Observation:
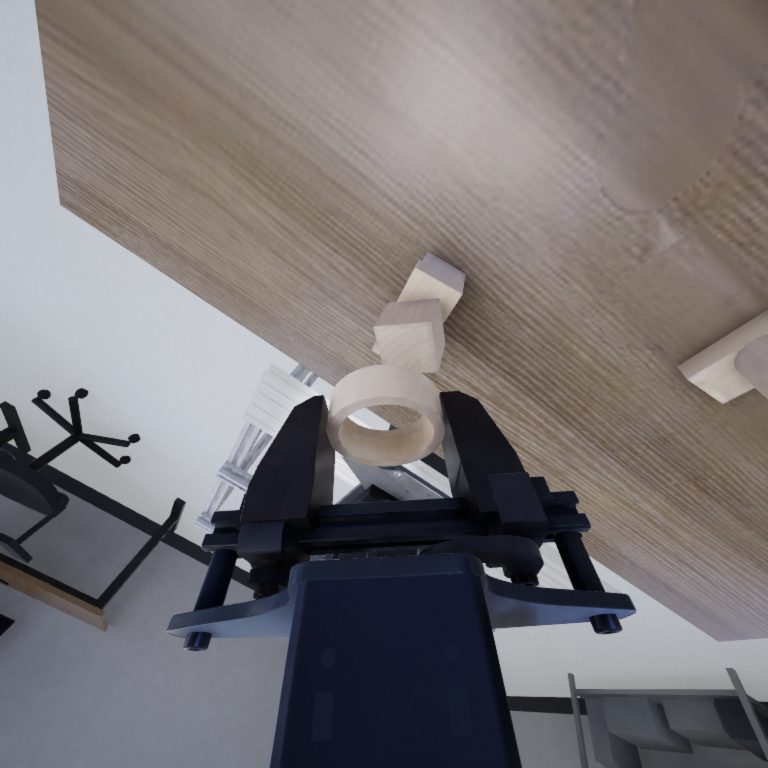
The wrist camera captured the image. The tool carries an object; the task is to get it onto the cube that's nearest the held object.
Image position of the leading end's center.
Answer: x=385, y=404
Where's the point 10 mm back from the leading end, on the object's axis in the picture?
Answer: x=385, y=424
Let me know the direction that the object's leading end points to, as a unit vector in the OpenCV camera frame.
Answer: [-0.02, -0.70, 0.71]
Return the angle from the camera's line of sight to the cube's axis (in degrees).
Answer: 32
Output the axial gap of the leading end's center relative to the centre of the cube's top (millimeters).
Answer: 46
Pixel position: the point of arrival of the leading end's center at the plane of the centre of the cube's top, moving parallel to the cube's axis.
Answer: x=408, y=346
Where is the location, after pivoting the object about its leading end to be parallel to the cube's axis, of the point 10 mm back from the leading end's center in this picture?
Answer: x=378, y=421
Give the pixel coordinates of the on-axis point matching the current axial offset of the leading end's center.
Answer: x=382, y=407
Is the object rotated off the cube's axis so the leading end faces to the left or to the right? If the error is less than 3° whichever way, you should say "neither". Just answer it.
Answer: left
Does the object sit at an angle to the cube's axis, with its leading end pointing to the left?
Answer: yes
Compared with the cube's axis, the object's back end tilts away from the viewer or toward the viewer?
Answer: away
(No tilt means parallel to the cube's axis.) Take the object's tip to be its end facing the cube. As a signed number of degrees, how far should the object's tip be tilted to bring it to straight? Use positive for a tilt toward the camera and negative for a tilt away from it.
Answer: -3°
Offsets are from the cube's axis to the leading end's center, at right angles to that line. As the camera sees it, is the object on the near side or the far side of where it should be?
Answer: the near side
